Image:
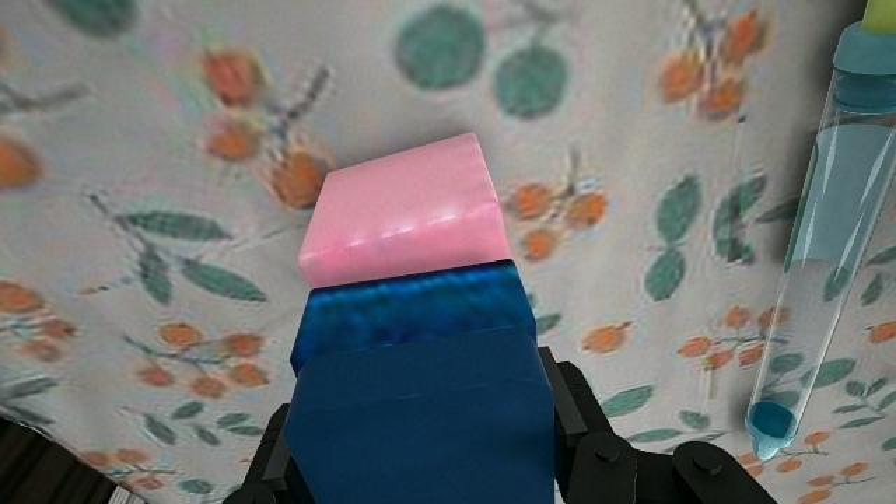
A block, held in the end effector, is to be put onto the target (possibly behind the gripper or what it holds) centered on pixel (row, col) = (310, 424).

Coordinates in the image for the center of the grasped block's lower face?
[427, 347]
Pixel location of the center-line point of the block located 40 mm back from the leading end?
[433, 448]
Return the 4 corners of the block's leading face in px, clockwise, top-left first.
[309, 286], [513, 255], [522, 395], [356, 421]
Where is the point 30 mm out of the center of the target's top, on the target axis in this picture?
[426, 375]
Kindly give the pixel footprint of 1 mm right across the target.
2.7
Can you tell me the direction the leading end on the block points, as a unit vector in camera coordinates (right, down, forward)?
[-0.08, -0.50, 0.86]
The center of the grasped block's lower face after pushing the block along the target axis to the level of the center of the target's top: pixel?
[425, 316]
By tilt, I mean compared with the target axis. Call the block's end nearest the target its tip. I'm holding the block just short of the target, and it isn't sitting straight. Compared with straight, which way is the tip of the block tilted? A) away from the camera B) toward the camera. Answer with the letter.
A
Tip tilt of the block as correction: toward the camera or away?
As correction, the tip should be tilted 4.9° toward the camera.
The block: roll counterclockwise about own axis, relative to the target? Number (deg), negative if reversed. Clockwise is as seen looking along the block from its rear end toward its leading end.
-8.0
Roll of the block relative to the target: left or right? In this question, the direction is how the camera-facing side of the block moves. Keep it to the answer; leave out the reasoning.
Right
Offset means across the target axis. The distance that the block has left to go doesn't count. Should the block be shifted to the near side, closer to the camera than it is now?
Yes
